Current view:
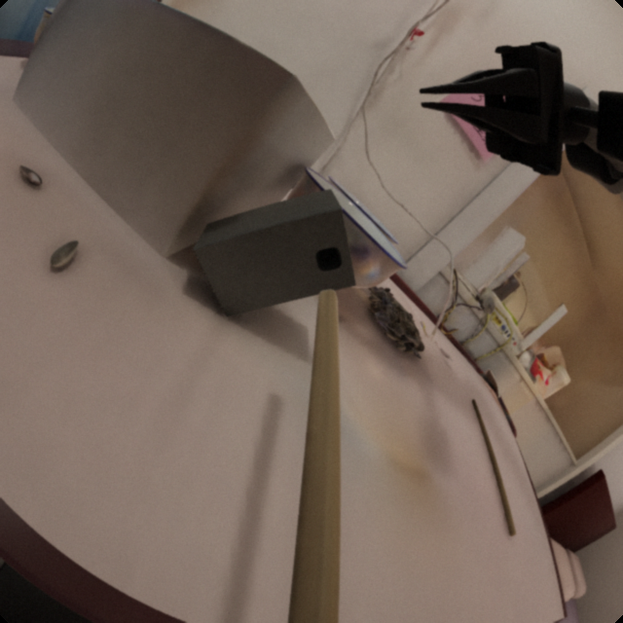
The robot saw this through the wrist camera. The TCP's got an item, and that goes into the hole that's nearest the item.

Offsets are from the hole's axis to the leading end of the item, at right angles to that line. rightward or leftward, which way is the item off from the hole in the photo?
leftward

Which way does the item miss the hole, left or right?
left

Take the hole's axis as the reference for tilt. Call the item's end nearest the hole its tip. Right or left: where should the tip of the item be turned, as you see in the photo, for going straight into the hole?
left

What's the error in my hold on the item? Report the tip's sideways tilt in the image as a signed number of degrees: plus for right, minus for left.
6°

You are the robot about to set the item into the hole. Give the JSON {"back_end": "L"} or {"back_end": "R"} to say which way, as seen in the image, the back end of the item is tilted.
{"back_end": "L"}

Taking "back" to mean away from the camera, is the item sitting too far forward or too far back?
too far forward

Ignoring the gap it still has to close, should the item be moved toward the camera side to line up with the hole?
No

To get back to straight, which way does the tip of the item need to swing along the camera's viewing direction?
Toward the camera

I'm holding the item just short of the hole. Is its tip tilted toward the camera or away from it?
Away from the camera.

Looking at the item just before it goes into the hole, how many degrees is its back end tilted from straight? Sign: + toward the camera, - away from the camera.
+10°
